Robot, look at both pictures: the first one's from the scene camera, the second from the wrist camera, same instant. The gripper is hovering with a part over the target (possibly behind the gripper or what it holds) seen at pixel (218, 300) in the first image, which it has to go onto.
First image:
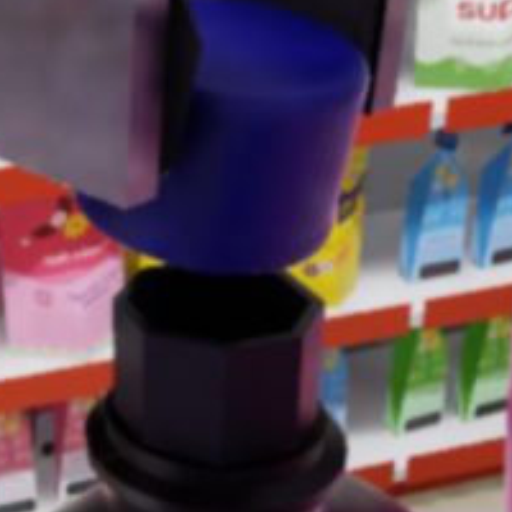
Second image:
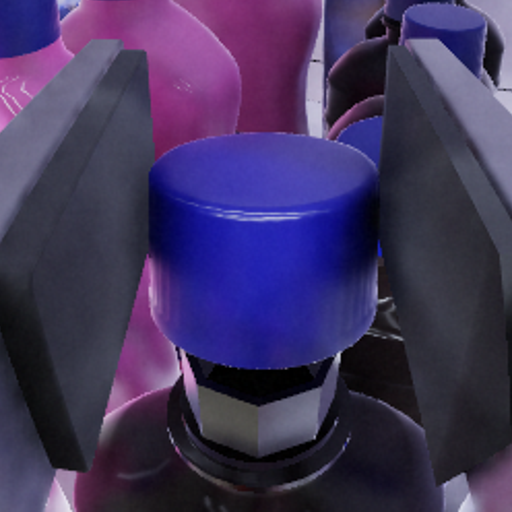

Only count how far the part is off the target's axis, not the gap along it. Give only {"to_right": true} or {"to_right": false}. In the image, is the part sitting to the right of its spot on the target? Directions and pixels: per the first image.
{"to_right": false}
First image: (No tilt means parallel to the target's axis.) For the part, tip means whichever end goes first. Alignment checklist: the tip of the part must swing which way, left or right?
right
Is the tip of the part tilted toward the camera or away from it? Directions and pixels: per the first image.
away
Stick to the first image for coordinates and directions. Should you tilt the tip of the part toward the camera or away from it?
toward
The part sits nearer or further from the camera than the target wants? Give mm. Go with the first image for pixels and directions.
Further, 1.7 mm.
